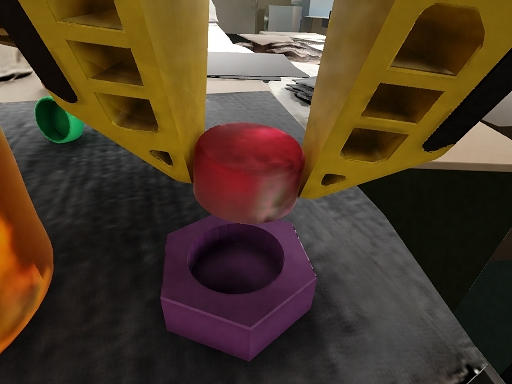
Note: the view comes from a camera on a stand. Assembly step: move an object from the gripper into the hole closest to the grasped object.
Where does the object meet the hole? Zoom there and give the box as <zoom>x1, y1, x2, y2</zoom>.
<zoom>120, 80, 340, 300</zoom>
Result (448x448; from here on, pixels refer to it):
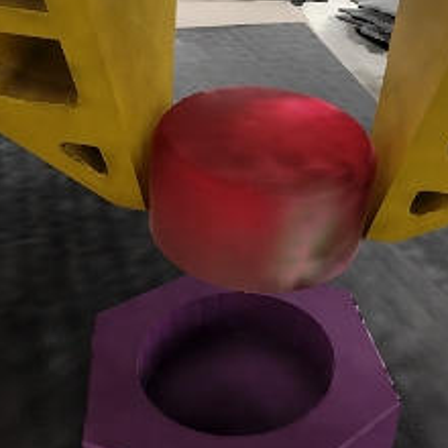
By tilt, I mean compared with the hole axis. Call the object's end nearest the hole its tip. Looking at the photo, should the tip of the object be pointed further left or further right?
It should be pointed further right.
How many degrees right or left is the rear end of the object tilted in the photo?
5° right.
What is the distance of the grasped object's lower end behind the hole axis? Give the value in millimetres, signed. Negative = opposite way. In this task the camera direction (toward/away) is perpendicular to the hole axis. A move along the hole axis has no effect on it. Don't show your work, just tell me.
3
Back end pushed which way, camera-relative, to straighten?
Away from the camera.
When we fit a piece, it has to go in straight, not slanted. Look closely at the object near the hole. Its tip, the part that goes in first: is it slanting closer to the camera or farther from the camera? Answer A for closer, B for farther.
B
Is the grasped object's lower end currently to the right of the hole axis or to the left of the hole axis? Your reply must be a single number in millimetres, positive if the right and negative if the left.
3
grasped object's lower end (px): (255, 227)
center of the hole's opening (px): (237, 354)
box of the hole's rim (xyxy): [137, 292, 334, 436]
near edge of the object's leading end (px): (255, 299)
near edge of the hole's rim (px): (234, 436)
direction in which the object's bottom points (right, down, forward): [-0.13, 0.80, 0.58]
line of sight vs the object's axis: 54°
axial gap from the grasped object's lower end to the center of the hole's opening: 25 mm
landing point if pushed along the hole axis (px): (253, 343)
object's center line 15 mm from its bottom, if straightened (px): (258, 138)
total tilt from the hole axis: 6°
